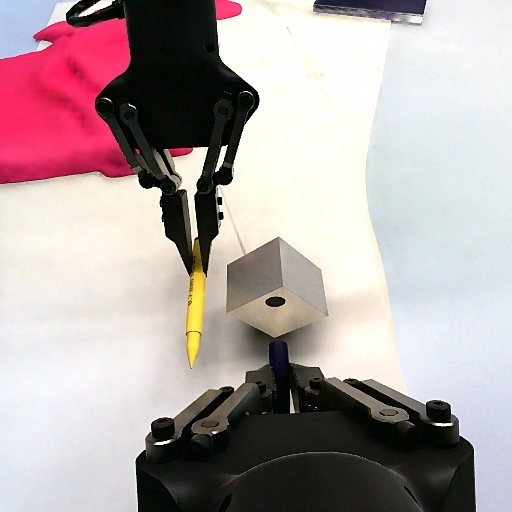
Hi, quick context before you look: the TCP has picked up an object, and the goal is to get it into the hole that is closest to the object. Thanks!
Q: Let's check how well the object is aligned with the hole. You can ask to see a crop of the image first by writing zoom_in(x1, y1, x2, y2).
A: zoom_in(180, 250, 370, 440)
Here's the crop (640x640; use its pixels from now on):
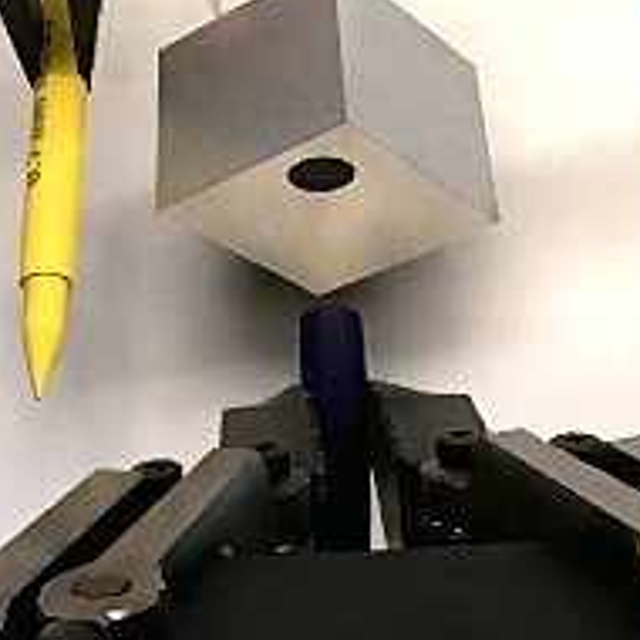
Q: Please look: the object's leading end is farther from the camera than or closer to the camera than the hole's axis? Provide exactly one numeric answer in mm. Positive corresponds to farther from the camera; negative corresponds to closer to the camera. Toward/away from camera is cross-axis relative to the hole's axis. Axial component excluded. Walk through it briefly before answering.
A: Leading end at [329, 316], hole at [321, 174]
Gap along the axis ≈ 25.5 mm
Pushed straight in, it lands at [320, 183]
Its miss has a component of 9.0 px farther from the camera
Scale that way ≈ 2.91 px/mm
Offset = 9.0 / 2.91 = 3.1 mm
So: +3.1
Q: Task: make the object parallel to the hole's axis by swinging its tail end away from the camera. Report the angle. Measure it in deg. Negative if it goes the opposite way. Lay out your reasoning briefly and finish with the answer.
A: Leading end at [329, 316]
30 mm back along its center line: [341, 504]
If it were straight, that would be at [341, 497]
The difference has a component of 9.3 px farther from the camera
At about 2.12 px/mm, that's 9.3 / 2.12 = 4.4 mm
Its tail end leans asin(4.4 / 30) = 8° that way, so its leading end points closer to the camera
So: -8
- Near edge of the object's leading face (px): [328, 306]
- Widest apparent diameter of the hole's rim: 69 px
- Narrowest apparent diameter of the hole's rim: 35 px
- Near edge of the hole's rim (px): [320, 156]
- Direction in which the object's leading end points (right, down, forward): [-0.04, -0.87, 0.49]
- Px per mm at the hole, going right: 5.7
